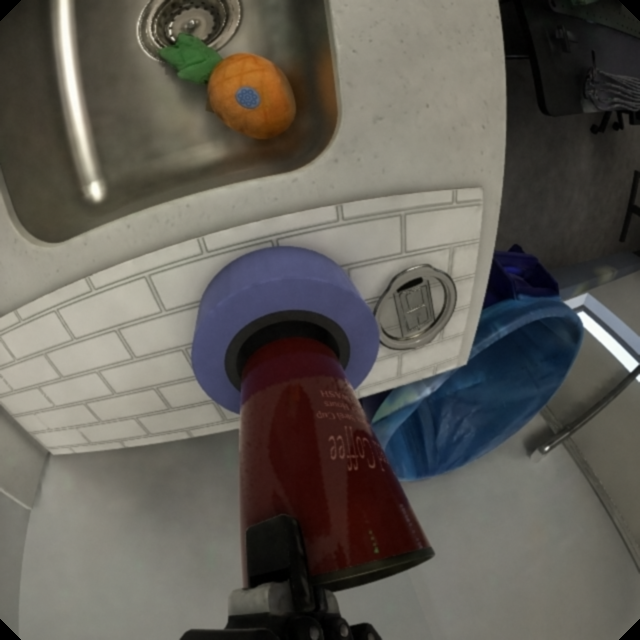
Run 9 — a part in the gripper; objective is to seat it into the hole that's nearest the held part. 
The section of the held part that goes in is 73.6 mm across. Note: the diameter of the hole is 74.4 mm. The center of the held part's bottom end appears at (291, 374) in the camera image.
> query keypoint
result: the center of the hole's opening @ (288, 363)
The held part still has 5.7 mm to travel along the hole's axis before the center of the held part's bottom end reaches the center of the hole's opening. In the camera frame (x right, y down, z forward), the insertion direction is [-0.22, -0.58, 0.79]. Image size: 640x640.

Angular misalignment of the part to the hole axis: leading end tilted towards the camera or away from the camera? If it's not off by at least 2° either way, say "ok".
ok
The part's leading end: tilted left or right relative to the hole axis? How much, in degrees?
right, 1°
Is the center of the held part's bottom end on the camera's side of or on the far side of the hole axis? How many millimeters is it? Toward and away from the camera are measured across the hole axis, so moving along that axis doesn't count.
far side, 6 mm
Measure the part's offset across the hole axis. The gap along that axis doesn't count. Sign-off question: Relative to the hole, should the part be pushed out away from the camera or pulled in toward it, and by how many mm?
In toward the camera, 6 mm
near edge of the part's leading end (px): (283, 337)
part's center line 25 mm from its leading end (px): (296, 401)
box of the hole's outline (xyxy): [236, 320, 339, 397]
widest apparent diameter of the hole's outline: 105 px
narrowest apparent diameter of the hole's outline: 75 px
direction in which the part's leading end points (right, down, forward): [-0.21, -0.56, 0.80]
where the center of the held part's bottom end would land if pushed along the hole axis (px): (289, 369)
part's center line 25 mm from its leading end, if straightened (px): (297, 402)
